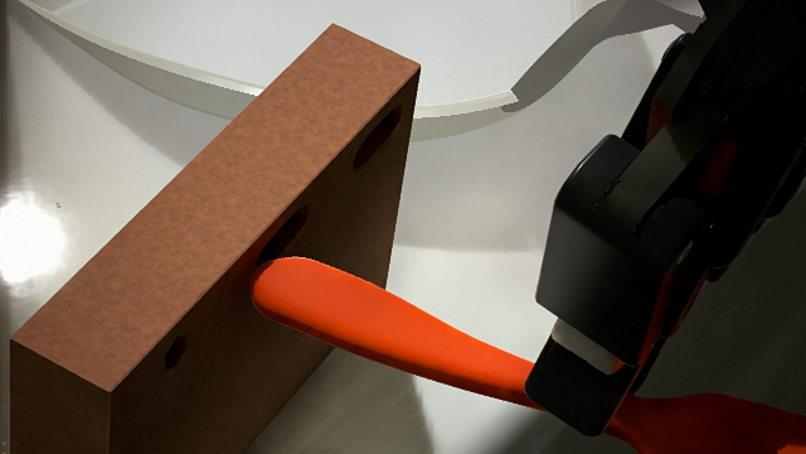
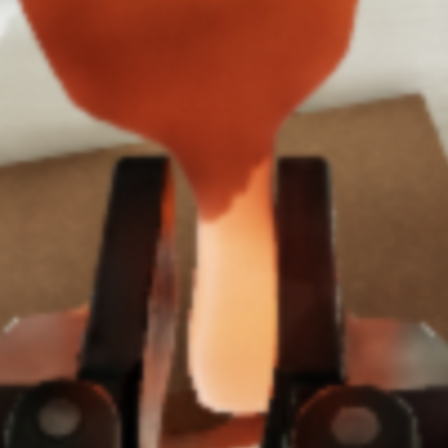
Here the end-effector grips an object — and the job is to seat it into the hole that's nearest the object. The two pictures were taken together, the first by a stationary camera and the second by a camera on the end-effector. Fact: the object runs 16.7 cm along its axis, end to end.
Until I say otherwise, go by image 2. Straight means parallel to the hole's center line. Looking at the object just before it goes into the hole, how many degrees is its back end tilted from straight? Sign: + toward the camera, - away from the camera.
+9°
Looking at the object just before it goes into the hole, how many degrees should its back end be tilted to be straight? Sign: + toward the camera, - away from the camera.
-9°
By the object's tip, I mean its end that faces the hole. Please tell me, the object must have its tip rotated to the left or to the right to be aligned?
To the left.
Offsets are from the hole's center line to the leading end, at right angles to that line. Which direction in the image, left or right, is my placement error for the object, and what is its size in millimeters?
Right, 16.4 mm
